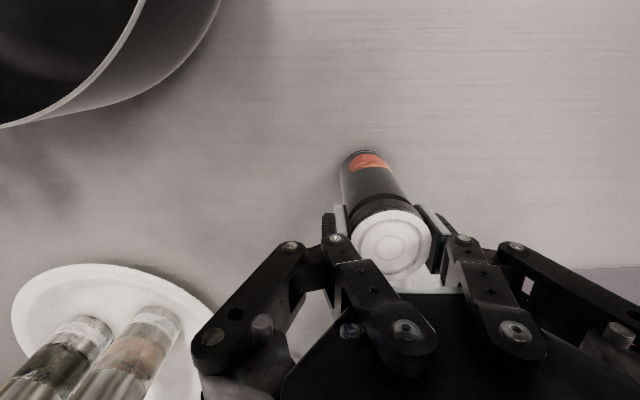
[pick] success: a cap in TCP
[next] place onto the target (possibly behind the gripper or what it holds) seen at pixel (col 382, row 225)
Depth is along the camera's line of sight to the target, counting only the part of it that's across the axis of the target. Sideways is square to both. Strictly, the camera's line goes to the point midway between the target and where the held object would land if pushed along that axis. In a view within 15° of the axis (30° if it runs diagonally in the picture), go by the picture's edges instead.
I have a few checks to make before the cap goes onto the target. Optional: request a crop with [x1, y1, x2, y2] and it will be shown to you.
[310, 160, 450, 300]
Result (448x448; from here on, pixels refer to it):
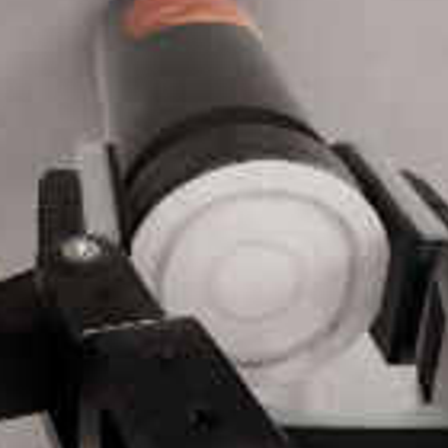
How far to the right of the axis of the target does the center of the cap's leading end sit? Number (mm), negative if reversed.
-0.4
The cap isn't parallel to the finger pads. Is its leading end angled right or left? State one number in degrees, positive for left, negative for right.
0
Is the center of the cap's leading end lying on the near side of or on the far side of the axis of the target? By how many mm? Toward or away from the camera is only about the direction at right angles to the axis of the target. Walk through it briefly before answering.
Leading end at (237, 237), target at (231, 210)
Gap along the axis ≈ 13.9 mm
Pushed straight on, it lands at (223, 194)
Its miss has a component of 17.5 px to the near side
Scale that way ≈ 4.92 px/mm
Offset = 17.5 / 4.92 = 3.6 mm
So: 3.6 mm to the near side
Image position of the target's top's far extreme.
(262, 299)
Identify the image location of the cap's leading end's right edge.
(360, 196)
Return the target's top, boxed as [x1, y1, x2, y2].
[117, 106, 346, 304]
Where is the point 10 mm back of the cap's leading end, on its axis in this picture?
(251, 272)
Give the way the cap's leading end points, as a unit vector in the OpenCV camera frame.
[0.00, -0.43, 0.91]
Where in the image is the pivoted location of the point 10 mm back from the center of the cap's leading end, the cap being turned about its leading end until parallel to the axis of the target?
(249, 272)
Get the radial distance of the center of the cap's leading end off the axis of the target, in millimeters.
3.6
